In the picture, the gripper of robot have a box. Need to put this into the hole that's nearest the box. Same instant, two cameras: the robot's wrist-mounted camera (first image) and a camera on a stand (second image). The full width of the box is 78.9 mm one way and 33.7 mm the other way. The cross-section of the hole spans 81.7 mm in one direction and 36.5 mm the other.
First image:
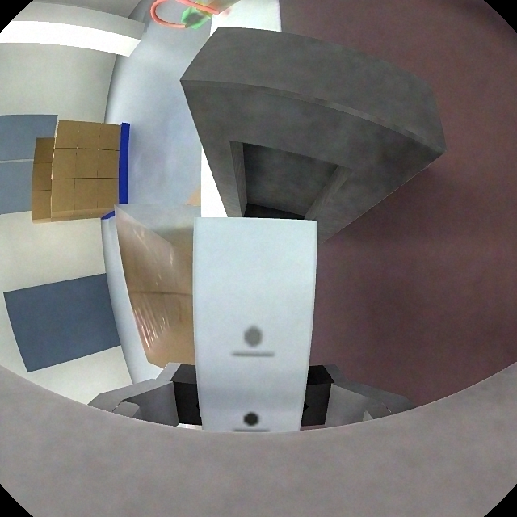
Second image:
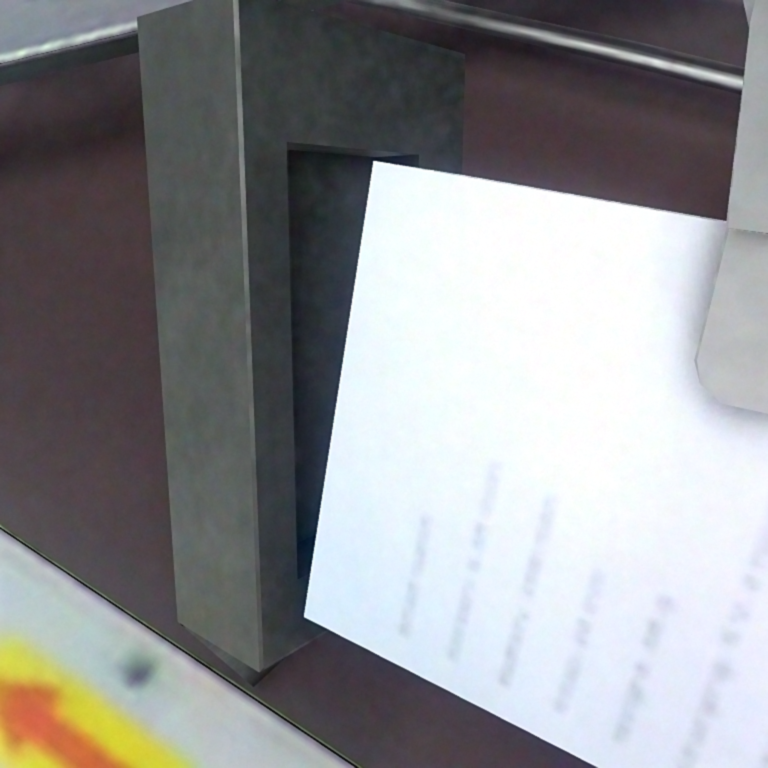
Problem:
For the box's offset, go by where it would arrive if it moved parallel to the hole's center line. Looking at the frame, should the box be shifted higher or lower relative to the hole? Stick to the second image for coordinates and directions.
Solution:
Higher
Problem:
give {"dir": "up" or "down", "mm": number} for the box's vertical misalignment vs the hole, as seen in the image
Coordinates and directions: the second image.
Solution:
{"dir": "down", "mm": 5}
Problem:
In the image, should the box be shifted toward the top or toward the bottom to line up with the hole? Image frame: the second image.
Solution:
Toward the top
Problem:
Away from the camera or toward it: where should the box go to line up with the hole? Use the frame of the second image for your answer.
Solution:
Away from it
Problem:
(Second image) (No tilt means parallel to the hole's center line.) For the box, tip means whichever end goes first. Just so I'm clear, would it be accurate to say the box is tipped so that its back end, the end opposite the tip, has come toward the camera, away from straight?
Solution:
No
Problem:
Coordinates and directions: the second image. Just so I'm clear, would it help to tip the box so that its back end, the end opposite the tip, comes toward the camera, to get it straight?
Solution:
Yes
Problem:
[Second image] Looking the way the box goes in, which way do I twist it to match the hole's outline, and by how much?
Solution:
Counterclockwise, 2°
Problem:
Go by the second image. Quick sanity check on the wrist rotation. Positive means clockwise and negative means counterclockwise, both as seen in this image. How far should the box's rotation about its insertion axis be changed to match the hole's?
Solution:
-2°
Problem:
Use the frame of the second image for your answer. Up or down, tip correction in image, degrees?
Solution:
Down 6°
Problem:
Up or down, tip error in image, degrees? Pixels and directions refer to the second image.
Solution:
Up 6°
